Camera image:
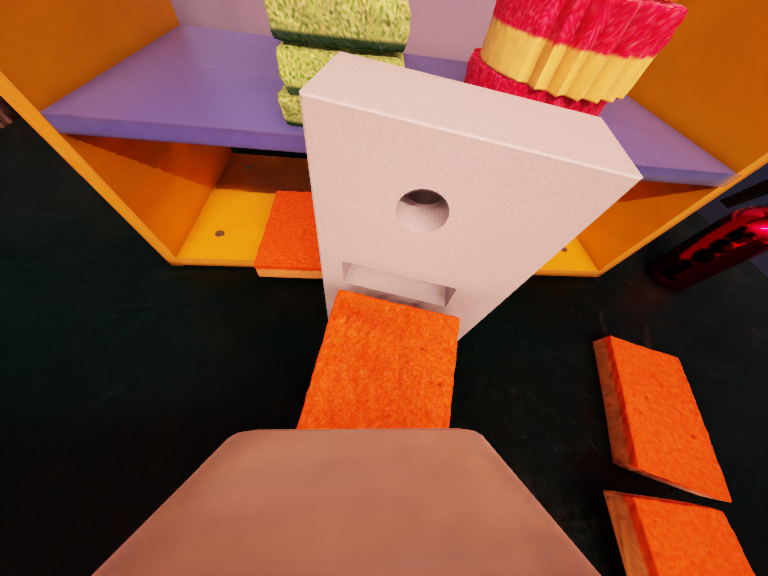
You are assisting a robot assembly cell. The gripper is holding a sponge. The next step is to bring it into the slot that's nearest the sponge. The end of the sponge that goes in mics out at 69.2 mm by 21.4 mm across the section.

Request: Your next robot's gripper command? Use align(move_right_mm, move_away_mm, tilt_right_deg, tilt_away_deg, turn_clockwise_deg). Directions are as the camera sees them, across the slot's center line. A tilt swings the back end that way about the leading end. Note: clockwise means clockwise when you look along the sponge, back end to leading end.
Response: align(-3.1, 1.5, 1, -12, -2)
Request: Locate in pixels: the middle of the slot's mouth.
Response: (397,285)
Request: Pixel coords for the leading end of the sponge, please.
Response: (398,307)
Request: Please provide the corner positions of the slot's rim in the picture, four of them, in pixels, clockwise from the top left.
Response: (342,261), (458,289), (445,306), (342,282)
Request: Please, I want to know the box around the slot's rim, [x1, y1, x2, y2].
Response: [342, 261, 458, 306]
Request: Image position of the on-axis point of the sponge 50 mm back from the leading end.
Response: (378,400)
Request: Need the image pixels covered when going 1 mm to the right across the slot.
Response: 1.6
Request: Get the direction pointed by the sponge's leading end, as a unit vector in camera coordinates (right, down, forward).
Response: [0.22, -0.91, 0.36]
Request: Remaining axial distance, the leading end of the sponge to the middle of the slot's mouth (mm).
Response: 15.9 mm
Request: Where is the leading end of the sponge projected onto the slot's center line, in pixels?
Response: (392,307)
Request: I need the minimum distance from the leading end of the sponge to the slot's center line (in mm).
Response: 3.4 mm
